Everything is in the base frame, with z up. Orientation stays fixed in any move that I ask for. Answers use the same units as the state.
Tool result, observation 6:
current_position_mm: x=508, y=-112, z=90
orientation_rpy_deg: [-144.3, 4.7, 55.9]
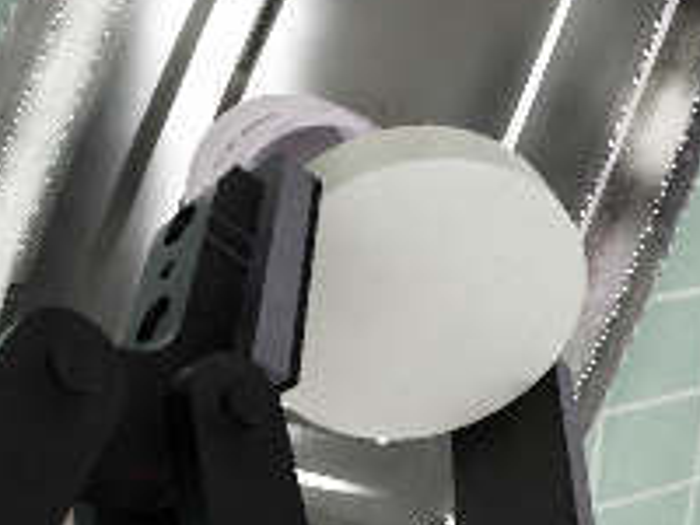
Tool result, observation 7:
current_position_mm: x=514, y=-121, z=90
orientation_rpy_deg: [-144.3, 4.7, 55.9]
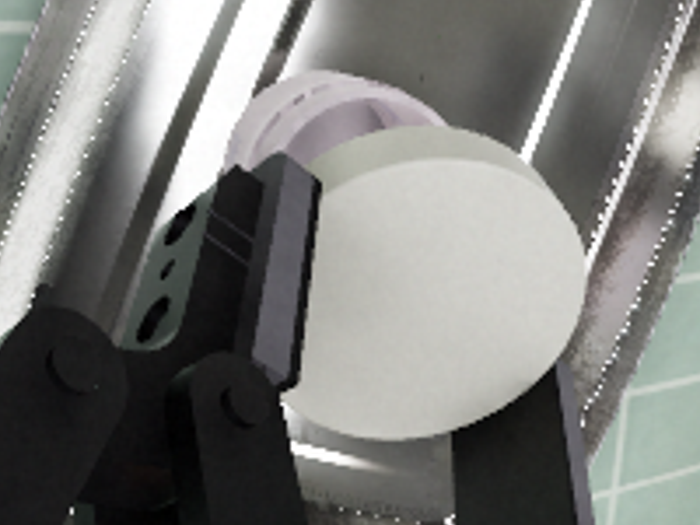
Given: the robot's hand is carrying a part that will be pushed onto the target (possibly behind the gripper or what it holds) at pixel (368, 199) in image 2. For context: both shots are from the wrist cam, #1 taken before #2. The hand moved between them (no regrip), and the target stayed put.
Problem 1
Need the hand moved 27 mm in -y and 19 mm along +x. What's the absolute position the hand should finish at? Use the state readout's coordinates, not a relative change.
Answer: x=533, y=-148, z=90

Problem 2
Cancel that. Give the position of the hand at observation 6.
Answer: x=508, y=-112, z=90
